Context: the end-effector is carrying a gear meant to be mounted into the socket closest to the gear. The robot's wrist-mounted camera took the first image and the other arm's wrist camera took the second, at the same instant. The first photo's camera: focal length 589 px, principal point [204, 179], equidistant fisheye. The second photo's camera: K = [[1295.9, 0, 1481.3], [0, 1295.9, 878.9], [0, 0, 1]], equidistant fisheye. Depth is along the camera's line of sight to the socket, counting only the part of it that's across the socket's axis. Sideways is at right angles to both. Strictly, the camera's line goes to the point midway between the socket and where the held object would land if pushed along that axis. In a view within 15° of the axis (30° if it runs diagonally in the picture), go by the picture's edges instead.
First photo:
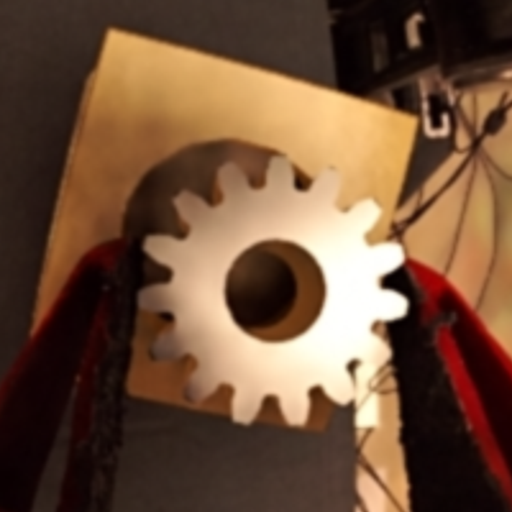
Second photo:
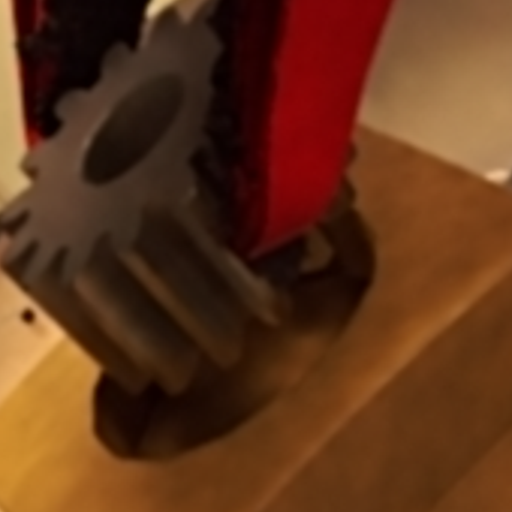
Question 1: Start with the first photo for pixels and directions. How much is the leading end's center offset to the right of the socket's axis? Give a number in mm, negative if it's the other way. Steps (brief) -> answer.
Leading end at [258, 289], socket at [226, 249]
Gap along the axis ≈ 5.4 mm
Pushed straight in, it lands at [253, 283]
Its miss has a component of 27.3 px to the right
Scale that way ≈ 4.96 px/mm
Offset = 27.3 / 4.96 = 5.5 mm
=> 5.5

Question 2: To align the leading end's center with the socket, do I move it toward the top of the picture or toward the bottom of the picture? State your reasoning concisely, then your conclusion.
Leading end at [258, 289], socket at [226, 249]
Gap along the axis ≈ 5.4 mm
Pushed straight in, it lands at [253, 283]
Its miss has a component of 34.3 px toward the bottom of the picture
Scale that way ≈ 4.88 px/mm
Offset = 34.3 / 4.88 = 7.0 mm
=> up

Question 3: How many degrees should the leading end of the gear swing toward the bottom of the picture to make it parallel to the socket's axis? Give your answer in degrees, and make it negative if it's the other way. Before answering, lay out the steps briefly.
Leading end at [258, 289]
20 mm back along its center line: [271, 290]
If it were straight, that would be at [278, 318]
The difference has a component of 27.4 px toward the top of the picture
At about 6.02 px/mm, that's 27.4 / 6.02 = 4.6 mm
Its rear end leans asin(4.6 / 20) = 13° that way, so its leading end points toward the bottom of the picture
=> -13
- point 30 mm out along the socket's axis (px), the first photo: [249, 283]
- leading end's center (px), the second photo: [222, 247]
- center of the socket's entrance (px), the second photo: [228, 321]
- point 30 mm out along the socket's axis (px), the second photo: [141, 135]
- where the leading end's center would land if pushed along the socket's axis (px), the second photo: [237, 278]
